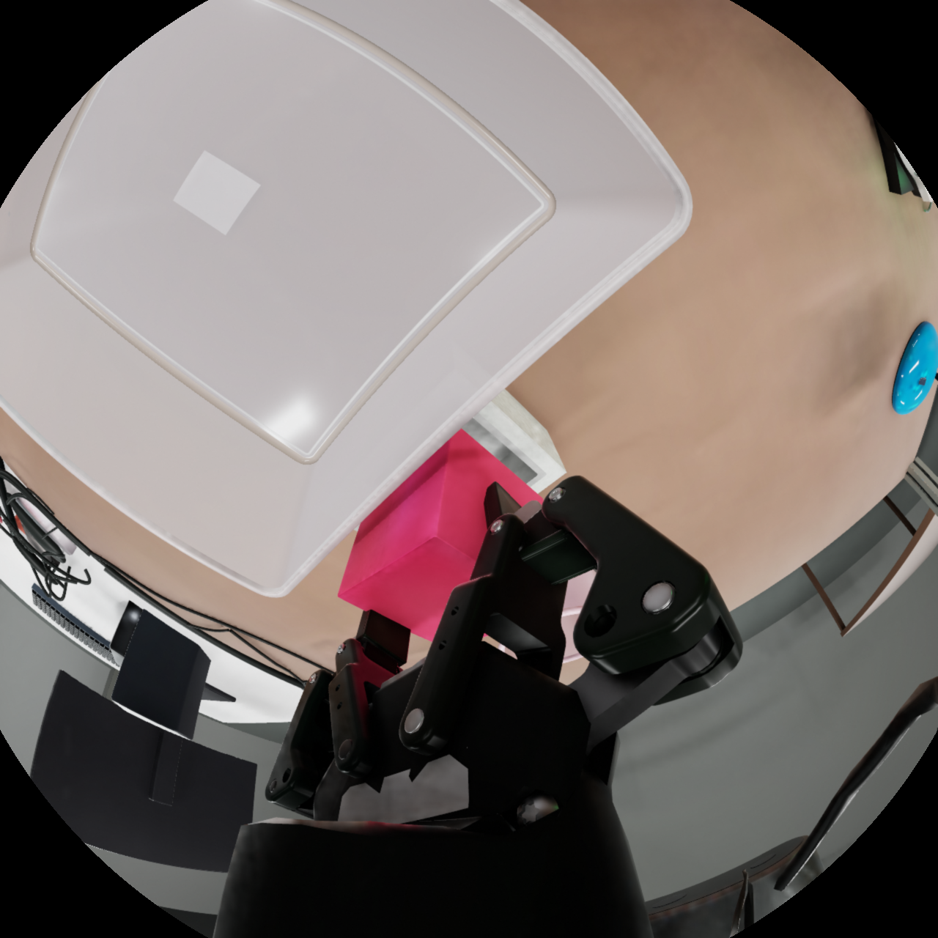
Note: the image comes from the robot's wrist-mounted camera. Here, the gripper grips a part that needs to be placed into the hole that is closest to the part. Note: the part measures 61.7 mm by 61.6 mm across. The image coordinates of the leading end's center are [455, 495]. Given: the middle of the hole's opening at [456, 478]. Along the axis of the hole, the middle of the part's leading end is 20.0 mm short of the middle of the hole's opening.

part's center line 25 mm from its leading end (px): [451, 534]
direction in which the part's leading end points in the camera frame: [0.05, -0.64, 0.76]
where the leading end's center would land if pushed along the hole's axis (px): [453, 470]

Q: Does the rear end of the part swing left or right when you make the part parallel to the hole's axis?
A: right

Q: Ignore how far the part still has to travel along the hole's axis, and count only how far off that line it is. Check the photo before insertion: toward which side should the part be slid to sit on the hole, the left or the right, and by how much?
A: The right, 1 mm

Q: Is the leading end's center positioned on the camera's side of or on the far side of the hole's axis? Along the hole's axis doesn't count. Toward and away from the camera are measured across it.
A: camera's side

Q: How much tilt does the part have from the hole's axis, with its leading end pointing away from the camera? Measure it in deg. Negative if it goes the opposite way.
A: -2

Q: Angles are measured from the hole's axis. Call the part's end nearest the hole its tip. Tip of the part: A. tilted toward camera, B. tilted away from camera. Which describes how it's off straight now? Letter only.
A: A
